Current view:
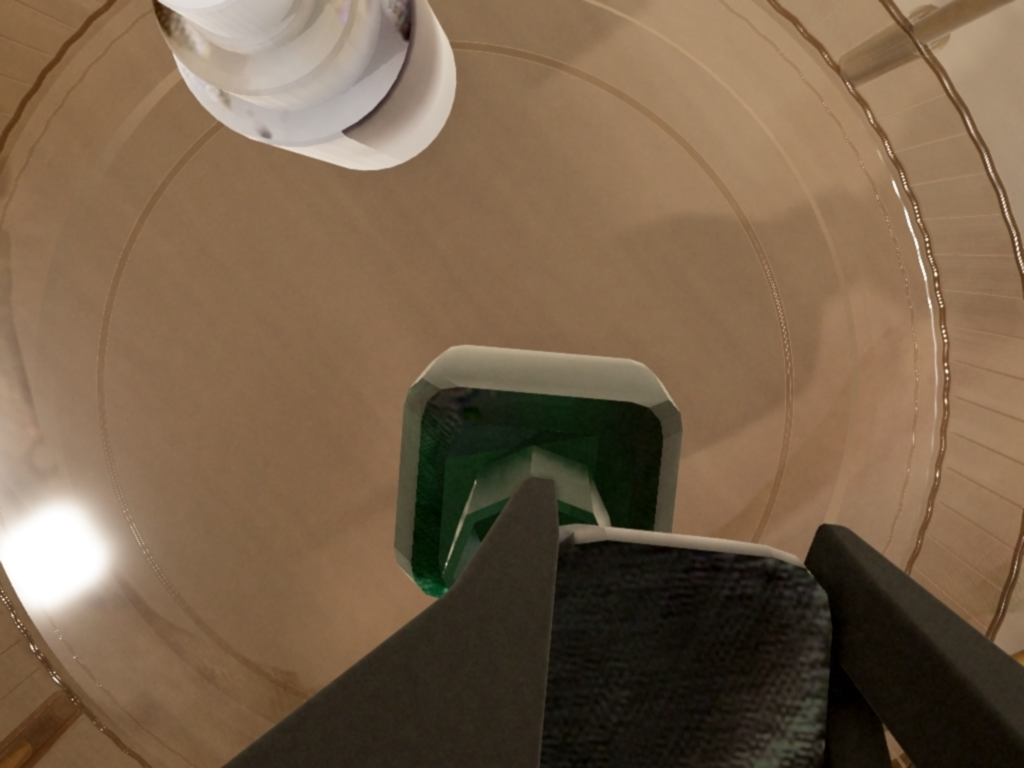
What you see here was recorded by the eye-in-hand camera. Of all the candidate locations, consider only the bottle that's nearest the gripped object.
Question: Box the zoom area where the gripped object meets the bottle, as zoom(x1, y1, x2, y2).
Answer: zoom(290, 158, 900, 768)
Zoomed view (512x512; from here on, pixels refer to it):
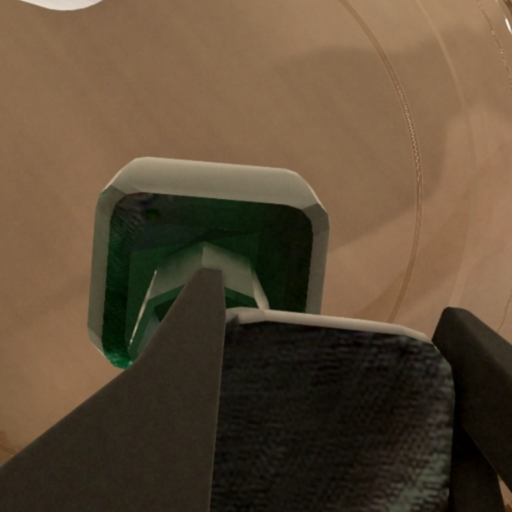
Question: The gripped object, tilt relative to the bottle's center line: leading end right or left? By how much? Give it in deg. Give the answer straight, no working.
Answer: 4 deg left
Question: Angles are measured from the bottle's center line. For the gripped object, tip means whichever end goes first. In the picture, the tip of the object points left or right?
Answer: left
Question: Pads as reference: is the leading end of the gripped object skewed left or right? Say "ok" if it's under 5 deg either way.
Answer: ok
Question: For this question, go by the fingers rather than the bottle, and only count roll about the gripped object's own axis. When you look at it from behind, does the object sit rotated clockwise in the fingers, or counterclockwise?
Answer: counterclockwise
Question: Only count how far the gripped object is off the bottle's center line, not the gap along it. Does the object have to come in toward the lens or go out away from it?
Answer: in
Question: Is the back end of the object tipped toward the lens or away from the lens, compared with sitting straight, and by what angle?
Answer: Toward the lens, 15°
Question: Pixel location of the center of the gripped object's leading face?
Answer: (292, 411)
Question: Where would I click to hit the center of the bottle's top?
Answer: (202, 350)
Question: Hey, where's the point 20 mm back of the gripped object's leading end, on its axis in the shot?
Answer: (311, 429)
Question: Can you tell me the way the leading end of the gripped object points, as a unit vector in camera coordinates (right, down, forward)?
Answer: [0.00, 0.13, 0.99]
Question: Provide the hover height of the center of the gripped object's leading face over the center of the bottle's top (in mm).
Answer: 12
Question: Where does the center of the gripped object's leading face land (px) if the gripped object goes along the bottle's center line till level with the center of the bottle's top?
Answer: (287, 382)
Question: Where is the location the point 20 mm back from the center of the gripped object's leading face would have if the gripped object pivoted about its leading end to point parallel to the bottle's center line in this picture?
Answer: (305, 471)
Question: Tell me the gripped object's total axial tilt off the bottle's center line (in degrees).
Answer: 16
